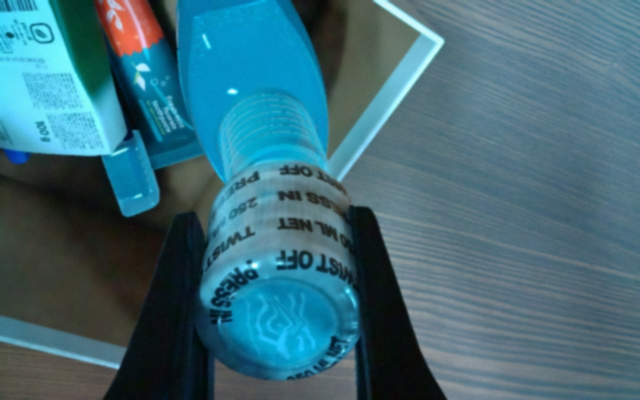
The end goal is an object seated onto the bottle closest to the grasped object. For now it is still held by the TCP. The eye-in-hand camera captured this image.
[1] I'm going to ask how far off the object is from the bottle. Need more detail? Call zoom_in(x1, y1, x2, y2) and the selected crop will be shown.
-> zoom_in(110, 70, 440, 400)
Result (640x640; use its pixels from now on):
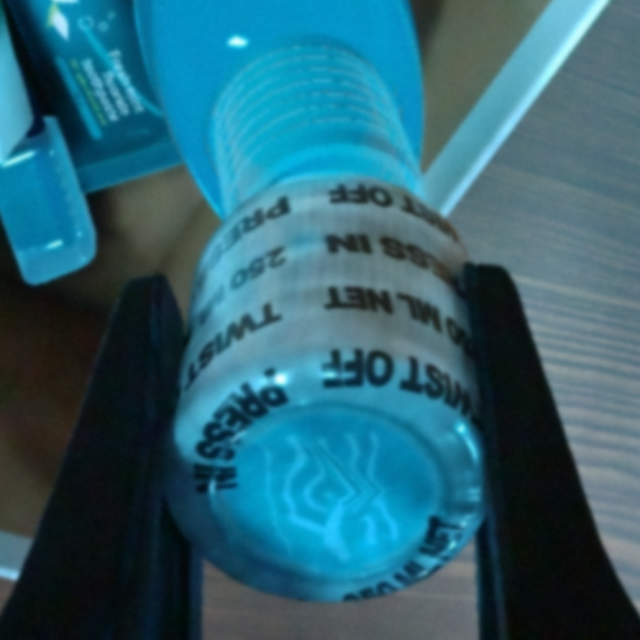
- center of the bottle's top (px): (332, 229)
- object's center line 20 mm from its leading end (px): (332, 385)
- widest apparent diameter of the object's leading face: 262 px
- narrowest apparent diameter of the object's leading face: 218 px
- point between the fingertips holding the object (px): (333, 302)
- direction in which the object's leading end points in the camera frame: [-0.03, -0.53, 0.85]
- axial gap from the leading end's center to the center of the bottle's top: 4.0 mm
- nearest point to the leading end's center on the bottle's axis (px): (338, 248)
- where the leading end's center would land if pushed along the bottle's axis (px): (330, 260)
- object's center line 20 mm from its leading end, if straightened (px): (365, 394)

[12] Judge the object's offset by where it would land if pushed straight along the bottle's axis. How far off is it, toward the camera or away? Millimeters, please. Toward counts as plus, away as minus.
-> -4.5 mm

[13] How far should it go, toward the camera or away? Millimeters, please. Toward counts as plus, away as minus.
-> +4.5 mm

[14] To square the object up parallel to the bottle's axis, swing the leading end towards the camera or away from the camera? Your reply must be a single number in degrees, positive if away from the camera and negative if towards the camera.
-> -6

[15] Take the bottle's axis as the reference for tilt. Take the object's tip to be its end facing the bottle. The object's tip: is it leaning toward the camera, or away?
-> away
